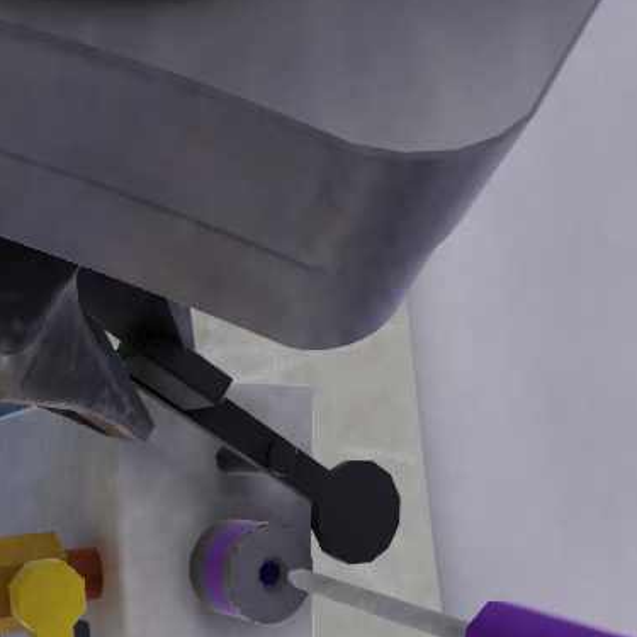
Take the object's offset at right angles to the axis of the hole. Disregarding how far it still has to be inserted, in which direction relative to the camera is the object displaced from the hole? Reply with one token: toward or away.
toward
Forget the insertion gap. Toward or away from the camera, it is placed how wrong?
Too much toward the camera
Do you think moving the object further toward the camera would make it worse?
Yes
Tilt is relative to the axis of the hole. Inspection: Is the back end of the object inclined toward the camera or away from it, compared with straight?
The back end is inclined 2° away from the camera.
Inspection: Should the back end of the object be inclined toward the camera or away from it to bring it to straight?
The back end should be inclined 2° toward the camera.
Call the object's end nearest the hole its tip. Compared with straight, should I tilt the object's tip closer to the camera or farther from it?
Farther from the camera.
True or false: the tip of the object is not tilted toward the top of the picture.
False
